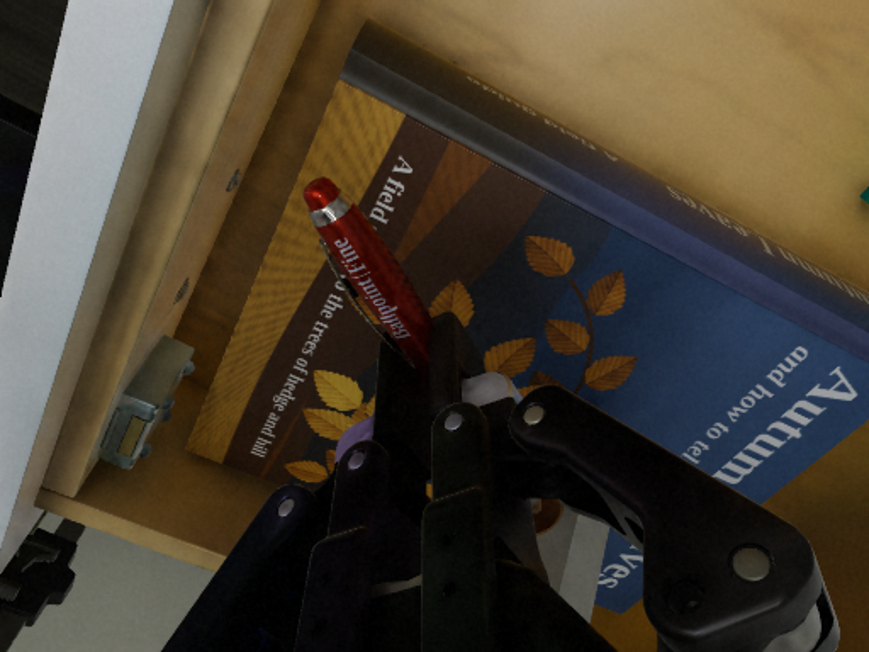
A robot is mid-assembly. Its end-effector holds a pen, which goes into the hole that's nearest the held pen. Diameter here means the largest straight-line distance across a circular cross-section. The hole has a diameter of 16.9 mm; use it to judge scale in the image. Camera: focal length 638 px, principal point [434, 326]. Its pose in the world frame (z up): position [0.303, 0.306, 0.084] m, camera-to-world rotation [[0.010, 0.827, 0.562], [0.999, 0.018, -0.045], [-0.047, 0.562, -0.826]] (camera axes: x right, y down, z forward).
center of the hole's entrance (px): [537, 512]
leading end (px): [536, 509]
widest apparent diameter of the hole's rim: 49 px
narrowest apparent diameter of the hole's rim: 37 px
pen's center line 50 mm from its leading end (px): [474, 417]
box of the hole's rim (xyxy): [515, 491, 560, 533]
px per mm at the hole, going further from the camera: 2.2
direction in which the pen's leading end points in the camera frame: [0.46, 0.70, 0.54]
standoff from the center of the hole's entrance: 3.5 mm
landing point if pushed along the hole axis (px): [540, 515]
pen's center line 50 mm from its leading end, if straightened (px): [470, 409]

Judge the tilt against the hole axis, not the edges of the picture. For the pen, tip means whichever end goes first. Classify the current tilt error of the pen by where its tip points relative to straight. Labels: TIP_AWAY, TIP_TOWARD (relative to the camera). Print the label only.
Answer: TIP_AWAY

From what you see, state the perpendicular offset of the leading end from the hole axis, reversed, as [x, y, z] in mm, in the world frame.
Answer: [0.4, -0.8, -1.6]

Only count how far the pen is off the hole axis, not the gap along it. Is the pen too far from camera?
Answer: No

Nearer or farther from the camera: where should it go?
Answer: farther

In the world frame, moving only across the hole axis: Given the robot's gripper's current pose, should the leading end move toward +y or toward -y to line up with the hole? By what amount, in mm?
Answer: -y, 0.8 mm

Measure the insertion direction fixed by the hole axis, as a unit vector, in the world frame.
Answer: [0.88, 0.47, 0.00]
